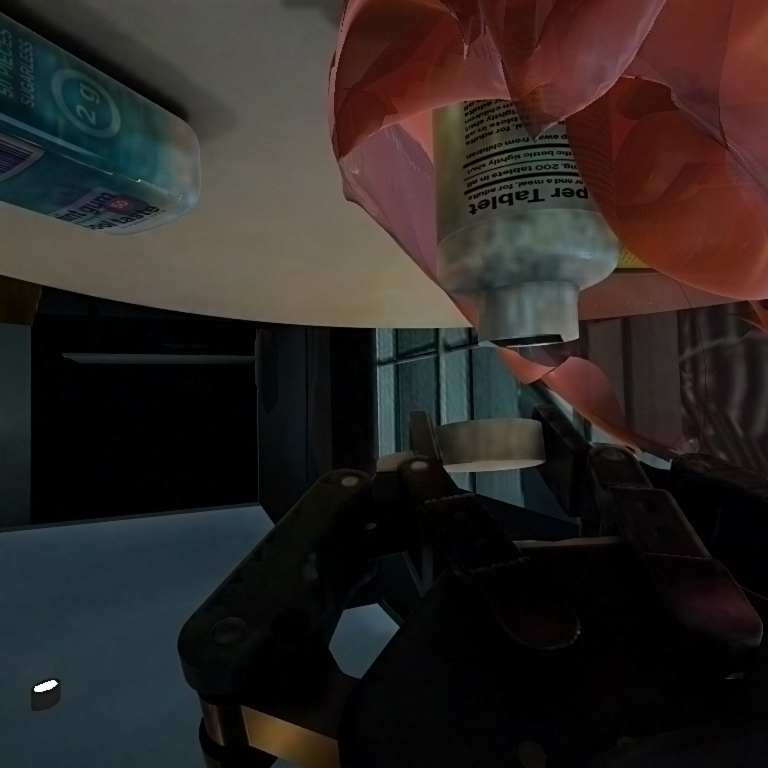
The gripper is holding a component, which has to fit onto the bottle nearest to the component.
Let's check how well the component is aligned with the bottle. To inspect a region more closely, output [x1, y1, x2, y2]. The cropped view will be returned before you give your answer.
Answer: [370, 200, 700, 530]
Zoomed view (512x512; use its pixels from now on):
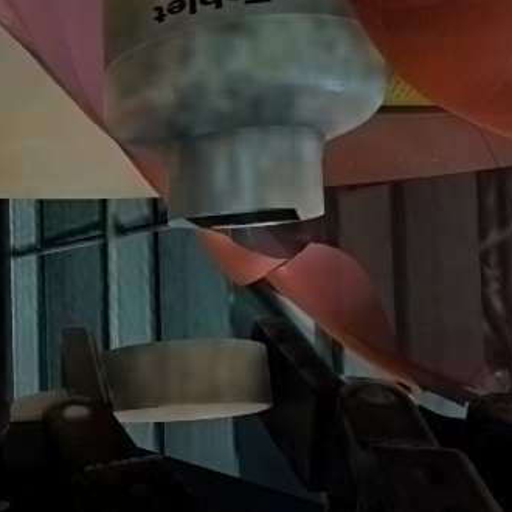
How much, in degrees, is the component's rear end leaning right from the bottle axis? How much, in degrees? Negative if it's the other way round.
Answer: 4
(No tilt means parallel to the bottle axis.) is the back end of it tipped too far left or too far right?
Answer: right
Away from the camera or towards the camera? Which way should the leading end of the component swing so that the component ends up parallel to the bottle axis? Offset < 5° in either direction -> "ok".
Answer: Towards
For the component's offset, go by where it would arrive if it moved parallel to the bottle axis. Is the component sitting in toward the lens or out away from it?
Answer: out
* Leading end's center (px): (174, 355)
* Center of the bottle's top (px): (244, 219)
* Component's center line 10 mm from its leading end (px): (179, 400)
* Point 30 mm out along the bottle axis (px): (251, 364)
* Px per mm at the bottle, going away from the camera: 0.6
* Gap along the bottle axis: 28 mm
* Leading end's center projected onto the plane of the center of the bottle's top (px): (168, 229)
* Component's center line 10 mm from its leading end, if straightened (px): (176, 400)
